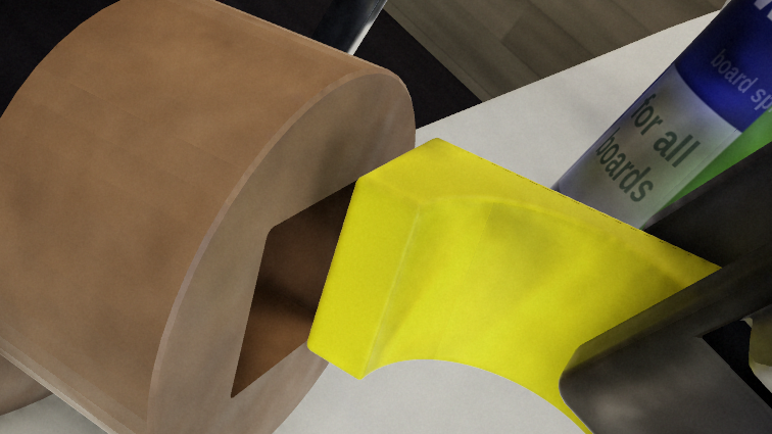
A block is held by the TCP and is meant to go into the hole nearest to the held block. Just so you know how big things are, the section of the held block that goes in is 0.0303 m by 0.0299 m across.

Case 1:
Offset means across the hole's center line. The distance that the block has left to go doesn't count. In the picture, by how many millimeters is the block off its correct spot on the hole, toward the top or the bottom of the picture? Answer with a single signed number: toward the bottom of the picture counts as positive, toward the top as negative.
-11.7 mm

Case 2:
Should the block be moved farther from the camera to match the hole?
Yes

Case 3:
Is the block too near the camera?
Yes

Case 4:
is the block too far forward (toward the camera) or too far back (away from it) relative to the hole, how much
too far forward, 5.0 mm
